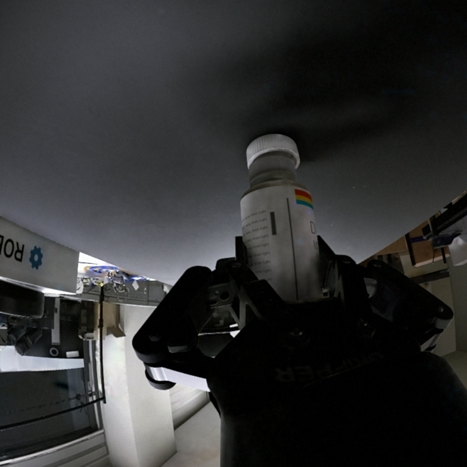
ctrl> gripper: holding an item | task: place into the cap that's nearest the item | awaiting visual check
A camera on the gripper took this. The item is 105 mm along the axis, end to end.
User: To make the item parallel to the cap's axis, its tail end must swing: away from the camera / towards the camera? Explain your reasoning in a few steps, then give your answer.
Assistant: Leading end at (271, 167)
50 mm back along its center line: (279, 232)
If it were straight, that would be at (280, 231)
The difference has a component of 1.8 px away from the camera
At about 0.47 px/mm, that's 1.8 / 0.47 = 3.8 mm
Its tail end leans asin(3.8 / 50) = 4° that way, so its leading end points towards the camera
So: Towards
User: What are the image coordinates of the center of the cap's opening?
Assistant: (274, 164)
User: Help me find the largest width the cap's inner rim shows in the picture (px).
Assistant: 46
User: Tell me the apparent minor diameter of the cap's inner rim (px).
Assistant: 26
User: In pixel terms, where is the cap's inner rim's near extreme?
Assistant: (271, 150)
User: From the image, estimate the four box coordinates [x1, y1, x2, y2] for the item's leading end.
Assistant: [248, 155, 294, 178]
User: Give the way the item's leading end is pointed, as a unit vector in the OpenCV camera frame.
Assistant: [-0.05, -0.97, 0.25]
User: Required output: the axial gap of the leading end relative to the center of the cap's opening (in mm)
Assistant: 2.7
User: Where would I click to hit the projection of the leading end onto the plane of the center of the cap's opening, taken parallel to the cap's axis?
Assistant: (271, 164)
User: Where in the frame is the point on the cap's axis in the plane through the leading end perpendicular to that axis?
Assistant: (274, 167)
